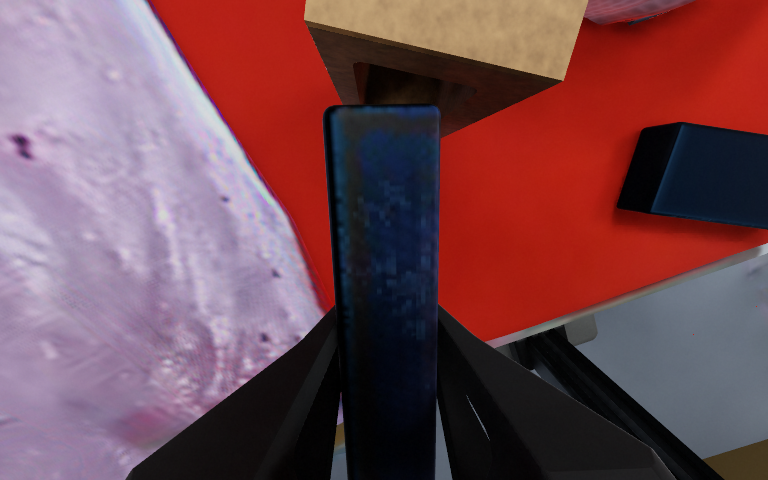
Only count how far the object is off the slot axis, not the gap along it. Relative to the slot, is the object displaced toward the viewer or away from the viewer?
Toward the viewer
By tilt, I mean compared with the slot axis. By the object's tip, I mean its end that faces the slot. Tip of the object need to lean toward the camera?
Yes
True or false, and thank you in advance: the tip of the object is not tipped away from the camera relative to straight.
False
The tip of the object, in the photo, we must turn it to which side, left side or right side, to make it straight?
right
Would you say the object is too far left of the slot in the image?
Yes
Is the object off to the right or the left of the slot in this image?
The left
